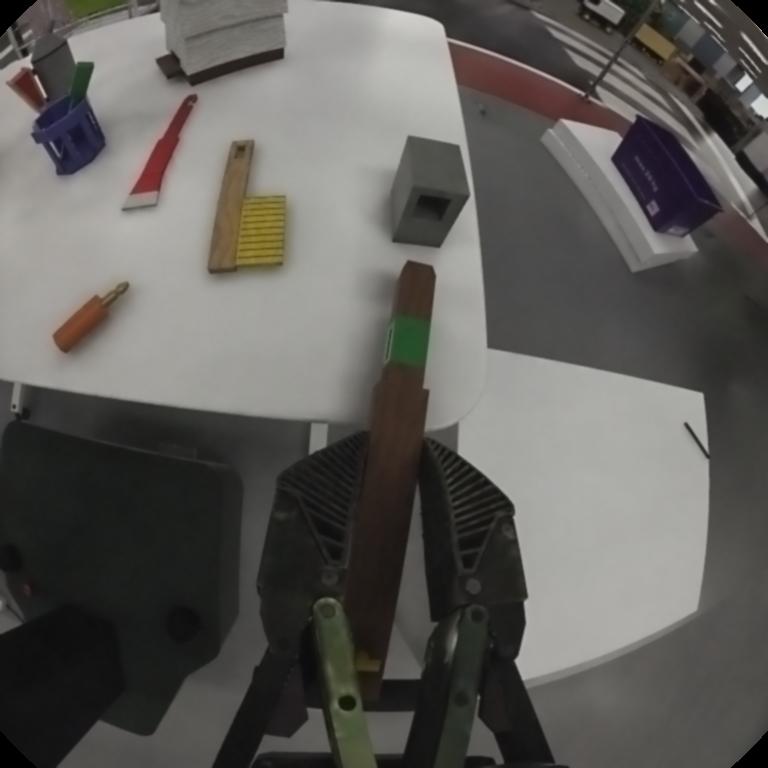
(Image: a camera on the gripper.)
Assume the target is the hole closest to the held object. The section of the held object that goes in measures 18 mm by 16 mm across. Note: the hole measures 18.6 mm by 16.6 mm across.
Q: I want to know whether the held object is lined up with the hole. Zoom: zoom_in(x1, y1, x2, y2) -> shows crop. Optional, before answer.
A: zoom_in(250, 170, 480, 400)
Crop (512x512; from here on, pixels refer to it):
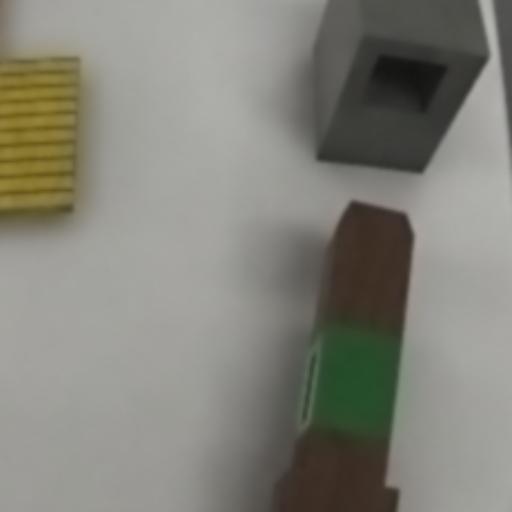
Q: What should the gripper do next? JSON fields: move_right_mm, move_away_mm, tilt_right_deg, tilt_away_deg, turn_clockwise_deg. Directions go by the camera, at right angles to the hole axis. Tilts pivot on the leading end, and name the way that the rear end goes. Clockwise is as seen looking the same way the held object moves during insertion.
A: {"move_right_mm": 9.9, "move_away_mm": -6.0, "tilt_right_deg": 9, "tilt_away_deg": -1, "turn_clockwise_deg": 1}
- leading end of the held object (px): [370, 221]
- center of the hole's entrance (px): [402, 85]
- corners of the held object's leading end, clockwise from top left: [349, 197], [409, 212], [390, 243], [334, 230]
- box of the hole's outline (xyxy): [358, 54, 449, 114]
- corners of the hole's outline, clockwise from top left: [379, 54], [449, 66], [423, 114], [358, 105]
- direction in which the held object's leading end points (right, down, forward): [0.15, -0.97, 0.20]
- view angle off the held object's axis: 59.7°
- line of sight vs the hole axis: 48.4°
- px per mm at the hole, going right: 4.2
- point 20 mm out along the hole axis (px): [409, 151]
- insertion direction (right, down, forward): [-0.01, -0.97, 0.24]
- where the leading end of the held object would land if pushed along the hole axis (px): [362, 104]
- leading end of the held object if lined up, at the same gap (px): [415, 203]
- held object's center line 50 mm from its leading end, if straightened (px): [382, 437]
